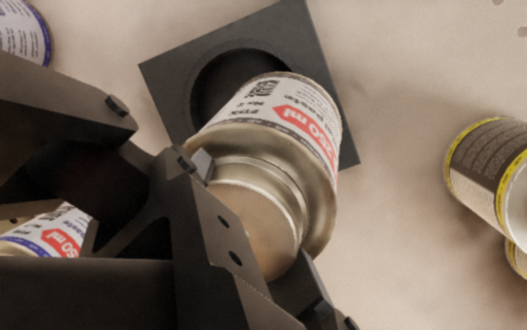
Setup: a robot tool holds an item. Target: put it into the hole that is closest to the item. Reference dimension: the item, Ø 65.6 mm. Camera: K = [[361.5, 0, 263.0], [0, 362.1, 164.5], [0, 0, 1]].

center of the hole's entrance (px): (245, 108)
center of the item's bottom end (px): (282, 130)
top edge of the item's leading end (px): (280, 70)
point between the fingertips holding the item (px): (236, 226)
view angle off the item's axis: 23 degrees
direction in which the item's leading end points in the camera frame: [0.21, -0.45, 0.87]
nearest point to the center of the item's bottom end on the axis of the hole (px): (240, 111)
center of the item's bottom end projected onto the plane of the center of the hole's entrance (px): (284, 125)
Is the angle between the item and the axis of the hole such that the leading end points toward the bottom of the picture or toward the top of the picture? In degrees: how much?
up, 14 degrees
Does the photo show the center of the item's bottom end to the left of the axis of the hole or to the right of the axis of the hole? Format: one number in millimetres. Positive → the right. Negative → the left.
23.9
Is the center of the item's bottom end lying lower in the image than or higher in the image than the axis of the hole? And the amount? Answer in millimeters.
lower, 10.3 mm
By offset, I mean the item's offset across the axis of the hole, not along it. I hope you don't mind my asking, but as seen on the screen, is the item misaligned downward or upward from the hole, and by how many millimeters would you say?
Downward, 10.3 mm
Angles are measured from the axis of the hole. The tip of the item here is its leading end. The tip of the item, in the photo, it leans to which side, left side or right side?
right
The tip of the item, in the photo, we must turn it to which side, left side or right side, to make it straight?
left
